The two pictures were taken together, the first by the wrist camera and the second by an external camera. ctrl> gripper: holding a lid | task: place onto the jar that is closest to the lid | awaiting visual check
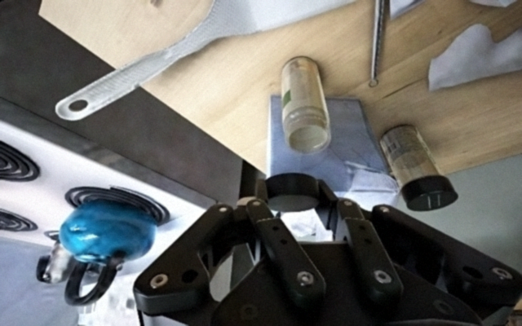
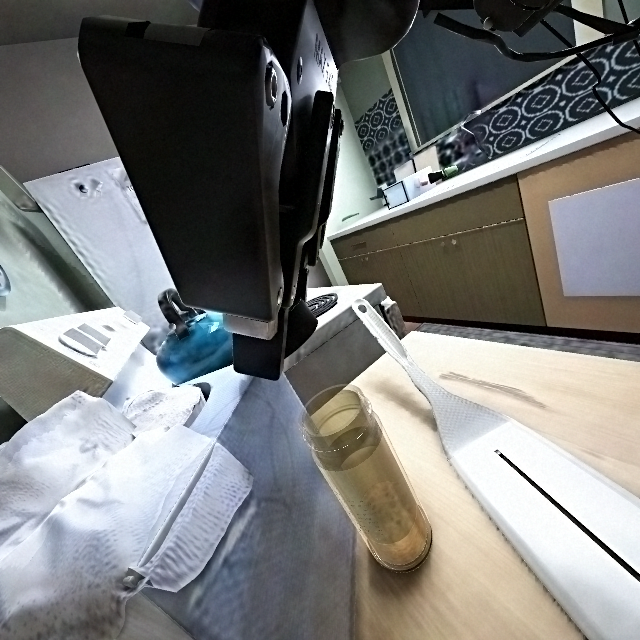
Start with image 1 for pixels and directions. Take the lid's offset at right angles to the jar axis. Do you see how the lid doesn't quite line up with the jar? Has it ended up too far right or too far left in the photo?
It's ended up too far left.
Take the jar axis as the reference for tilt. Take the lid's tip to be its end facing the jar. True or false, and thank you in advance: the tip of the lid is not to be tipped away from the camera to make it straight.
False
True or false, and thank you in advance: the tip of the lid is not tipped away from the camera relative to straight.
True
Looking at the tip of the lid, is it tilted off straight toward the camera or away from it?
Toward
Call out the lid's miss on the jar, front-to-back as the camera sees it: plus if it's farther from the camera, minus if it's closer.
+8 mm
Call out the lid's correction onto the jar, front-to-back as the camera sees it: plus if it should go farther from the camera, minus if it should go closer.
-8 mm
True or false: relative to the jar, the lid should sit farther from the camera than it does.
False
